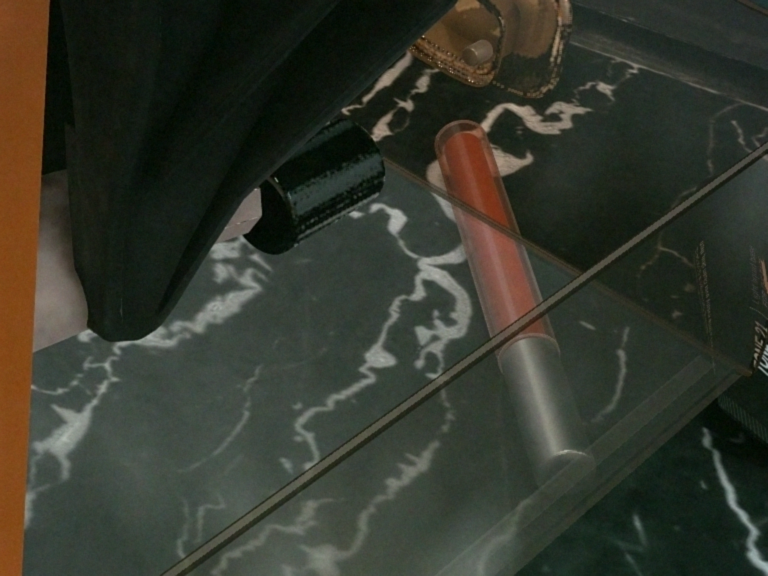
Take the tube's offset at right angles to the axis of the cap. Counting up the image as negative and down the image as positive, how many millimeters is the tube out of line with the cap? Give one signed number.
-4.1 mm
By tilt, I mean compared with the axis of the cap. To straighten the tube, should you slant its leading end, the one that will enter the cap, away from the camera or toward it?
toward
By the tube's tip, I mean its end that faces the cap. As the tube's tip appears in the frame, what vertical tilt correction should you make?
Tip tilted up
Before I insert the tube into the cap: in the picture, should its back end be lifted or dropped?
Dropped
